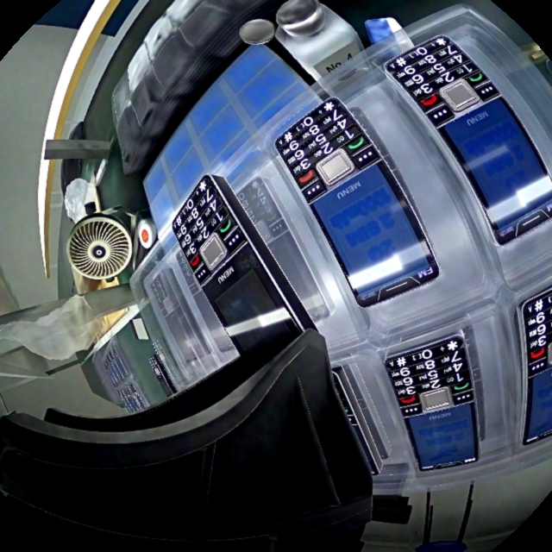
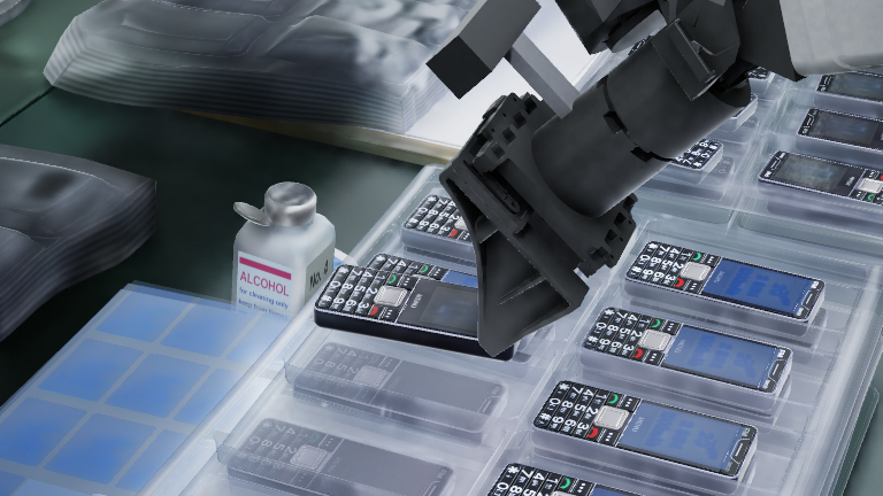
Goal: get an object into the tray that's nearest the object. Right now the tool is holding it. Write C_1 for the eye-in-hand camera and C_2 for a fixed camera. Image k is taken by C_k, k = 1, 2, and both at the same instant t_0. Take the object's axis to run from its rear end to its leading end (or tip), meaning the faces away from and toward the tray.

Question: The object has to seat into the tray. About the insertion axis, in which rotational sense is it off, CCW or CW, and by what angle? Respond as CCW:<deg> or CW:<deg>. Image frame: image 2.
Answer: CCW:6
